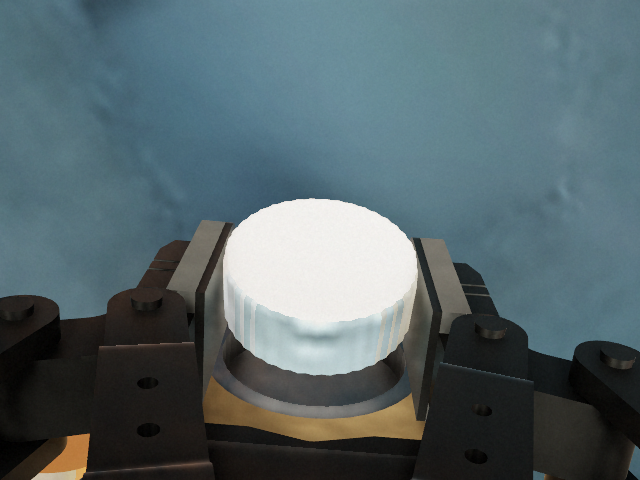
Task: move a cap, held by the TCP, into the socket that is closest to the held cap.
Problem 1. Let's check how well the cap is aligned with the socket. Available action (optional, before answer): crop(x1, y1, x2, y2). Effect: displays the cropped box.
crop(140, 110, 510, 480)
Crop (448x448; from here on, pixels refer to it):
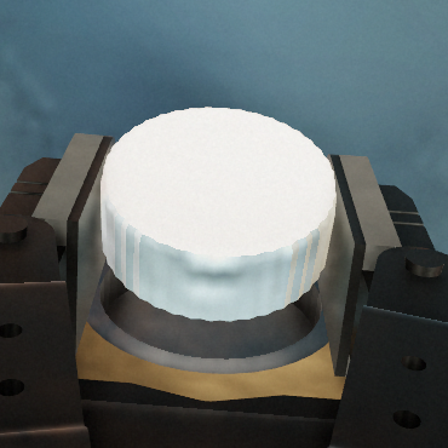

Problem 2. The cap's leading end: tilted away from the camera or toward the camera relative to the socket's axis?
Away

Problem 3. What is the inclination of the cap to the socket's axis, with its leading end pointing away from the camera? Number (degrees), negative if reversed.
16

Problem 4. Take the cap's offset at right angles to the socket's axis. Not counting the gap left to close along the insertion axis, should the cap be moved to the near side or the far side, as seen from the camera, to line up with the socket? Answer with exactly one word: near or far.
far

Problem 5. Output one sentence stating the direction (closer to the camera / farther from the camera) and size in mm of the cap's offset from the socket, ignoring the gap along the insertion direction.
The cap is 11.5 mm closer to the camera.
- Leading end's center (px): [215, 235]
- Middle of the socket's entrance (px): [211, 293]
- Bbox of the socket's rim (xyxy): [100, 240, 321, 358]
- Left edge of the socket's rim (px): [100, 284]
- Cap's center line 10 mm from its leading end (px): [218, 191]
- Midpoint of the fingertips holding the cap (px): [216, 207]
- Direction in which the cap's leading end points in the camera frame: [-0.06, 0.78, 0.62]
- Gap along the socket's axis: 18.4 mm
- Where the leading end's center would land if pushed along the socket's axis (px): [207, 326]
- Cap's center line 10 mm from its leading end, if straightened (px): [219, 183]
